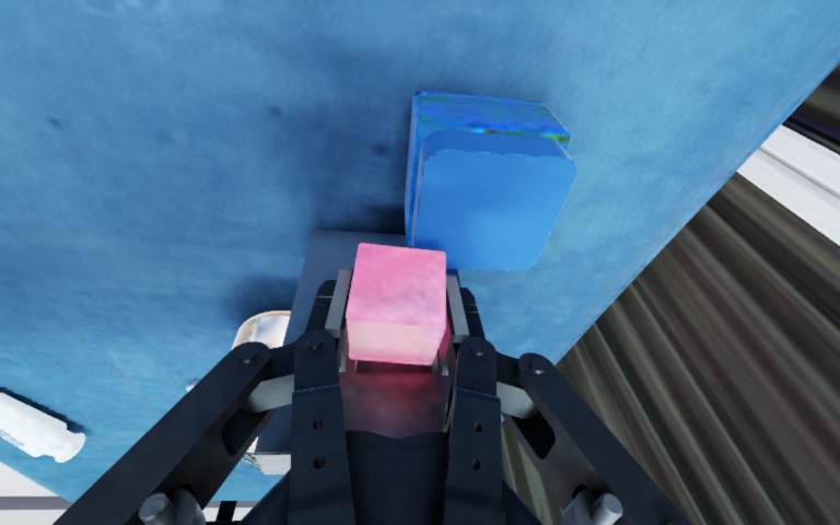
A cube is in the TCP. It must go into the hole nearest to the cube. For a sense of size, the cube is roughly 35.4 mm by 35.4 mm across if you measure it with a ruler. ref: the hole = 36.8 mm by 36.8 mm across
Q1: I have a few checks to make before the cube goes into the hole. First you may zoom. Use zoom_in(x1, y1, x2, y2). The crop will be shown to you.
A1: zoom_in(310, 210, 520, 420)
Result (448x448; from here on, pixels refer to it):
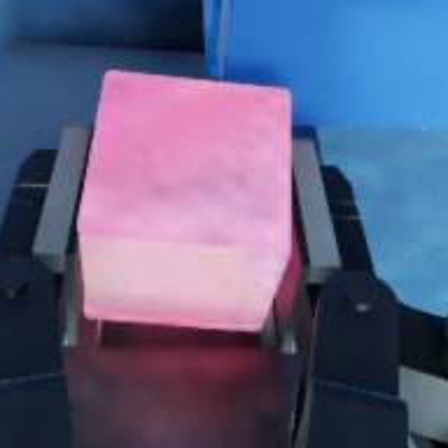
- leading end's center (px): (180, 246)
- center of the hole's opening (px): (187, 271)
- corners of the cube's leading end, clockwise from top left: (108, 168), (263, 183), (260, 334), (83, 319)
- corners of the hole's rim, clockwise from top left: (108, 203), (262, 208), (277, 348), (95, 346)
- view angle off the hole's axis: 35°
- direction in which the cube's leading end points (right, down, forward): [-0.12, 0.59, 0.80]
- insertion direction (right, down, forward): [-0.12, 0.72, 0.68]
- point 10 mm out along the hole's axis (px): (190, 243)
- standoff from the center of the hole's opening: 8.5 mm
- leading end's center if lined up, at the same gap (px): (190, 248)
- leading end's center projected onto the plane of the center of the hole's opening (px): (177, 269)
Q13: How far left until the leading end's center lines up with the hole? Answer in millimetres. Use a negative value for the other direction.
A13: -2.2
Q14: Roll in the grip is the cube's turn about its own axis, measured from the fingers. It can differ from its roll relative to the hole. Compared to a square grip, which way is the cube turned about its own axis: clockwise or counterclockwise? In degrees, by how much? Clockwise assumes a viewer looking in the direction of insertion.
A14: clockwise, 3°
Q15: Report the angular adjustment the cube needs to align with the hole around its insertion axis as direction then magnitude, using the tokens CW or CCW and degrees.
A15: CCW 4
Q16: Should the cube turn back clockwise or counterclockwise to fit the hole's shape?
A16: counterclockwise
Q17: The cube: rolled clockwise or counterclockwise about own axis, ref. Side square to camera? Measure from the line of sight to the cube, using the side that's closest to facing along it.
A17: counterclockwise
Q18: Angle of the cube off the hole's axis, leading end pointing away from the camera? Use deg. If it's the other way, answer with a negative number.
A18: 10
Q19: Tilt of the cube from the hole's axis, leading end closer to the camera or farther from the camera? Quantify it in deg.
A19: farther, 10°
